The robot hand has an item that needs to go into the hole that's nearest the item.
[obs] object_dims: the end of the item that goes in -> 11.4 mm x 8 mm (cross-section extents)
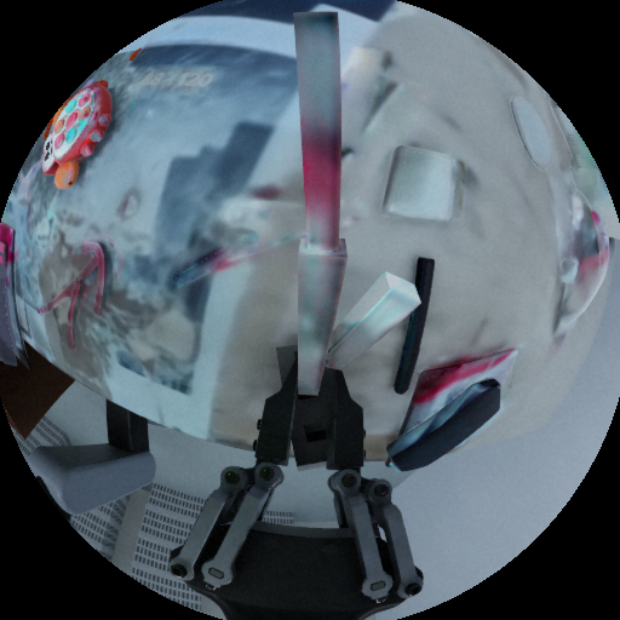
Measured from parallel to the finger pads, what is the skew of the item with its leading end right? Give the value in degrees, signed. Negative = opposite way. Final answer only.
+1
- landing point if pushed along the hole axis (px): (308, 389)
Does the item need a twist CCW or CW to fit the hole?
It needs a 14° twist CCW.
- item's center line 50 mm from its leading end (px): (310, 342)
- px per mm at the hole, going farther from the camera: 1.6
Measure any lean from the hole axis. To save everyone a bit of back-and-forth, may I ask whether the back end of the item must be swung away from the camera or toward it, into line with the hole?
Away
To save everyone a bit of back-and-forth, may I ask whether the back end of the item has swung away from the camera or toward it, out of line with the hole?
Toward
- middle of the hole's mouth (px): (308, 390)
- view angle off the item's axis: 20°
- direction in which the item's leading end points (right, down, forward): [-0.02, 0.65, 0.76]
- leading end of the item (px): (308, 388)
